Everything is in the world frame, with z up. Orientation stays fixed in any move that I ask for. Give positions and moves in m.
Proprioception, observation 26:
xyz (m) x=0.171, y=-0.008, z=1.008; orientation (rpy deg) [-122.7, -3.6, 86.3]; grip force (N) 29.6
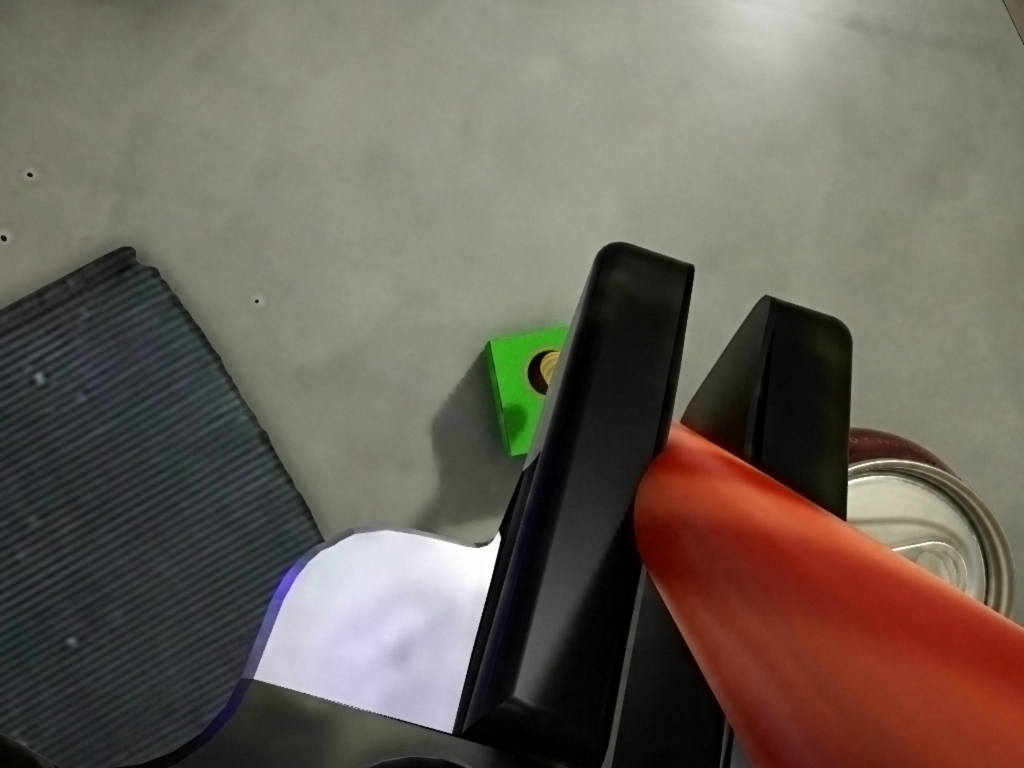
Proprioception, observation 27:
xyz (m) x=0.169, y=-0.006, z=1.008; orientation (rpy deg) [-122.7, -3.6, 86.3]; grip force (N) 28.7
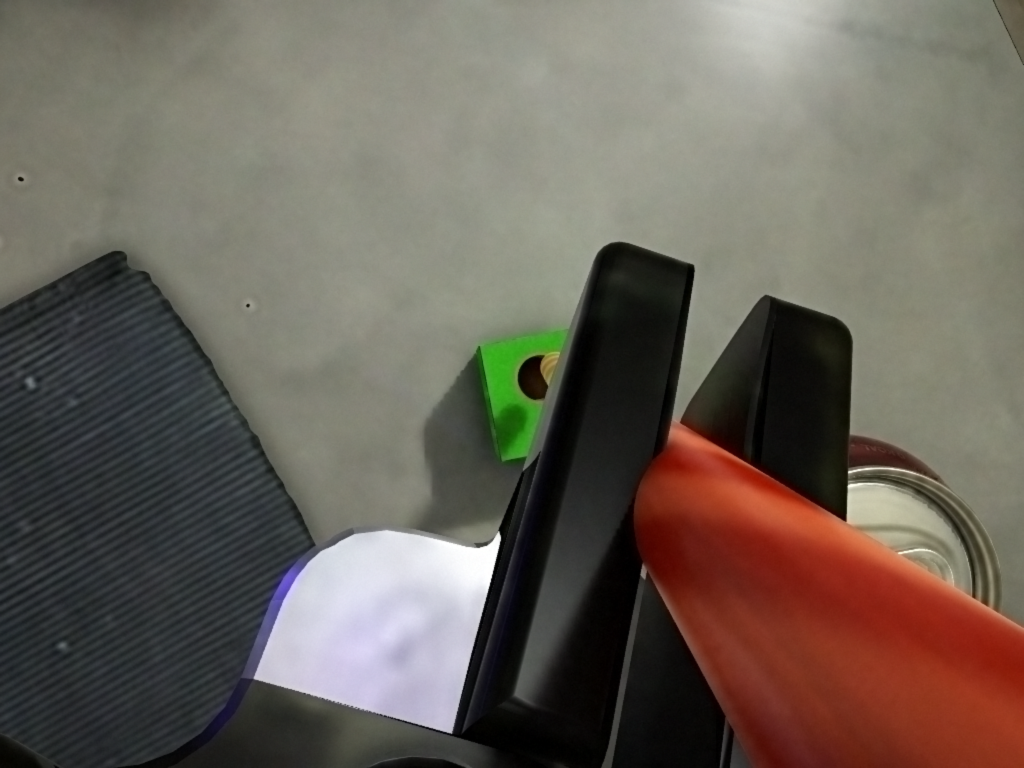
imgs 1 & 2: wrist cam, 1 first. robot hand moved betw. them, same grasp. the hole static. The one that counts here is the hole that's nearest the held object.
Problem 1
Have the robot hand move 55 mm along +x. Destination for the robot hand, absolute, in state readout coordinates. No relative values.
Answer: x=0.224, y=-0.006, z=1.008

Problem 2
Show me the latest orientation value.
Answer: [-122.7, -3.6, 86.3]

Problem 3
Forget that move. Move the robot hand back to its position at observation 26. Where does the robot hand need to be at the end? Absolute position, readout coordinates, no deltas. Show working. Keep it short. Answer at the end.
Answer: Now at x=0.169, y=-0.006, z=1.008
Move by x=0.002, y=-0.002, z=0.000
x: 0.169 + 0.002 = 0.171
y: -0.006 - 0.002 = -0.008
z: 1.008 + 0.000 = 1.008
Answer: x=0.171, y=-0.008, z=1.008
